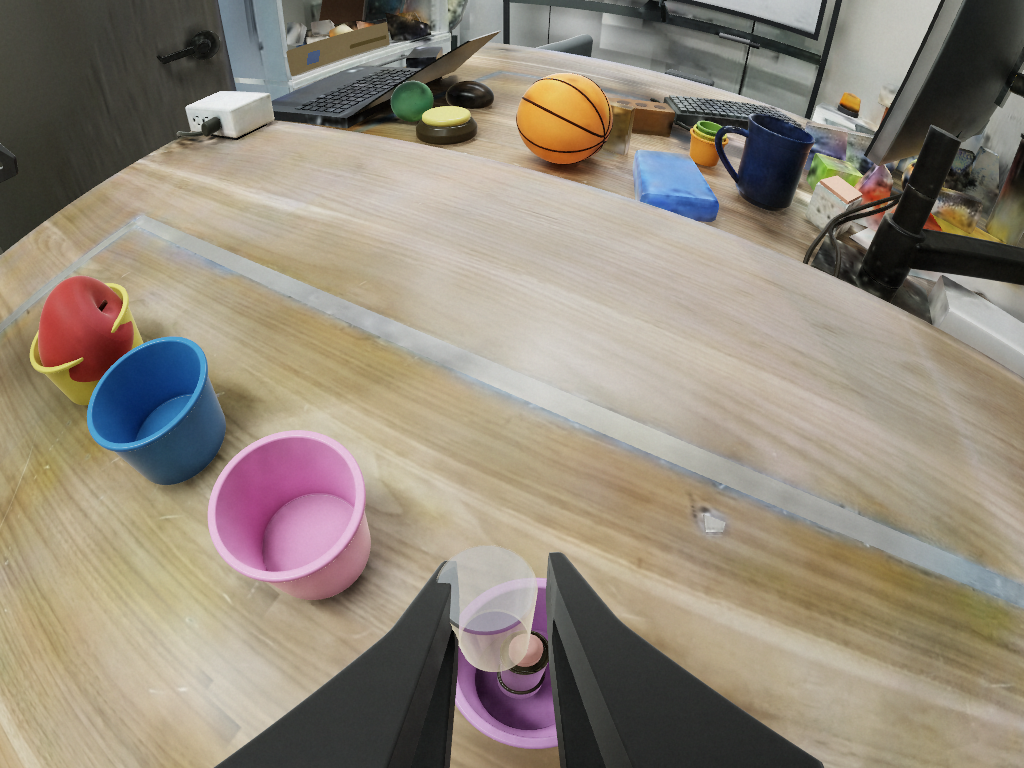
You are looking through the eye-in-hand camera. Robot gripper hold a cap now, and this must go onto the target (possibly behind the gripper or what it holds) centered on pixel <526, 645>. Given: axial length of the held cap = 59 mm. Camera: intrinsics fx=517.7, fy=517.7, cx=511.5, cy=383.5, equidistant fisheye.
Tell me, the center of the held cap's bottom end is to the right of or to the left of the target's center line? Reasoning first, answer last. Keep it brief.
Lower end at [494, 641], target at [526, 645]
Gap along the axis ≈ 1.2 mm
Pushed straight on, it lands at [494, 642]
Its miss has a component of 32.0 px to the left
Scale that way ≈ 3.37 px/mm
Offset = 32.0 / 3.37 = 9.5 mm
Answer: Left

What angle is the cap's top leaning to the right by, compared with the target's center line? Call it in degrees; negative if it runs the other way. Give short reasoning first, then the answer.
Lower end at [494, 641]
50 mm back along its center line: [491, 598]
If it were straight, that would be at [494, 590]
The difference has a component of 2.9 px to the left
At about 4.8 px/mm, that's 2.9 / 4.8 = 0.6 mm
Its top leans asin(0.6 / 50) = 1° that way, so its lower end points to the right
Answer: -1

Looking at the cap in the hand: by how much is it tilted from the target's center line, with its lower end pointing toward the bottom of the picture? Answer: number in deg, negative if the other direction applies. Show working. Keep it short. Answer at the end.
Lower end at [494, 641]
50 mm back along its center line: [491, 598]
If it were straight, that would be at [494, 590]
The difference has a component of 8.7 px toward the bottom of the picture
At about 4.45 px/mm, that's 8.7 / 4.45 = 2.0 mm
Its top leans asin(2.0 / 50) = 2° that way, so its lower end points toward the top of the picture
Answer: -2

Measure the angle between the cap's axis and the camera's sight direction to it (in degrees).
10 deg

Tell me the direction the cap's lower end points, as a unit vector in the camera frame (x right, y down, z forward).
[-0.02, 0.63, 0.78]

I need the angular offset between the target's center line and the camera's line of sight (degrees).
13 deg

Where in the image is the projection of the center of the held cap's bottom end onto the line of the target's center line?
[526, 644]
